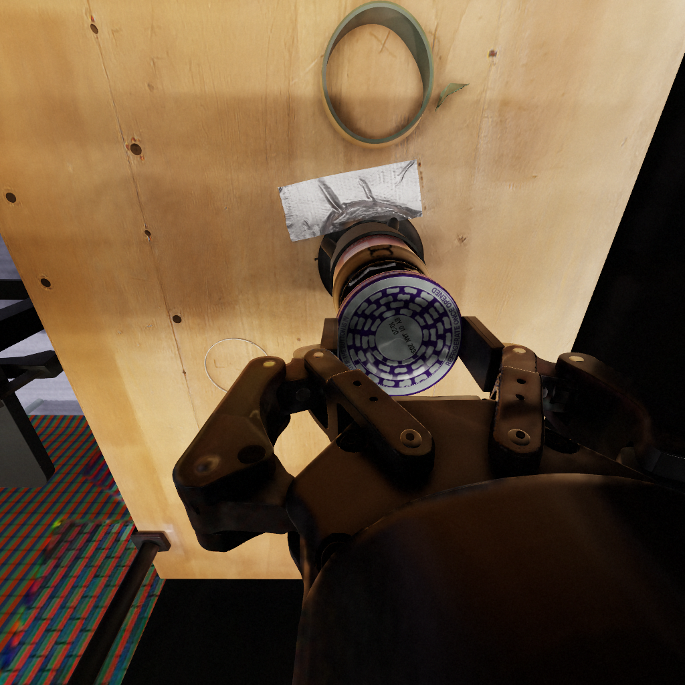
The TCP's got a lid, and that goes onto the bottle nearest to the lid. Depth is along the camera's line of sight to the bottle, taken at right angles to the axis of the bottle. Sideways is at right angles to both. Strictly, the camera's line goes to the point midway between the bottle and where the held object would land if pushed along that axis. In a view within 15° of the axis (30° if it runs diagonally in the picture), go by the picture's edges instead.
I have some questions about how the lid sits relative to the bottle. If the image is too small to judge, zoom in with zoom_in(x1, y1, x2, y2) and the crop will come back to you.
zoom_in(250, 200, 500, 450)
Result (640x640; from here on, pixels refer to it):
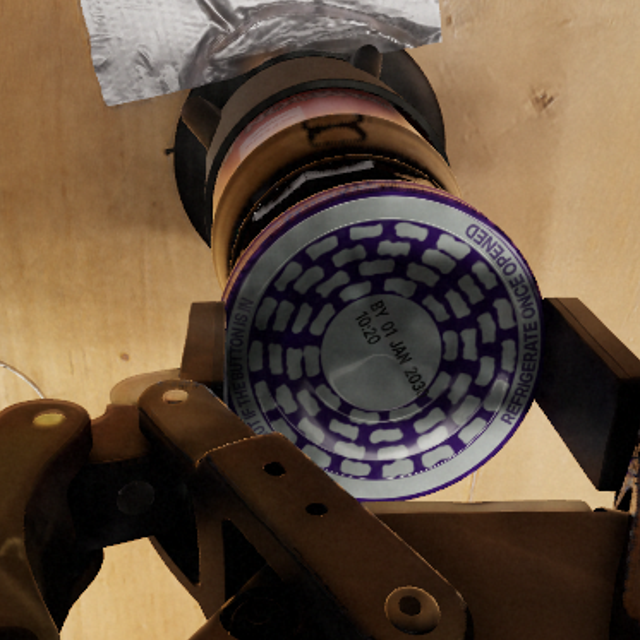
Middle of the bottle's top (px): x=355, y=290
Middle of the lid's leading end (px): x=375, y=343
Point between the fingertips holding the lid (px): x=373, y=332
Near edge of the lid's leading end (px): x=320, y=191
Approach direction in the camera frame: [0.00, -0.46, 0.89]
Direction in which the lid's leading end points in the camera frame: [-0.01, -0.30, 0.96]
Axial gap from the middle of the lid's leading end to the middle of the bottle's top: 33 mm
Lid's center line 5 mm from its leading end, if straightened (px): x=378, y=354
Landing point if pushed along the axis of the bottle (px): x=354, y=284
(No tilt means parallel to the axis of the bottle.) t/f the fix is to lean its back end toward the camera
false
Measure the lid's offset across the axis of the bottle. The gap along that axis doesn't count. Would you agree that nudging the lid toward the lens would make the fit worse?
Yes
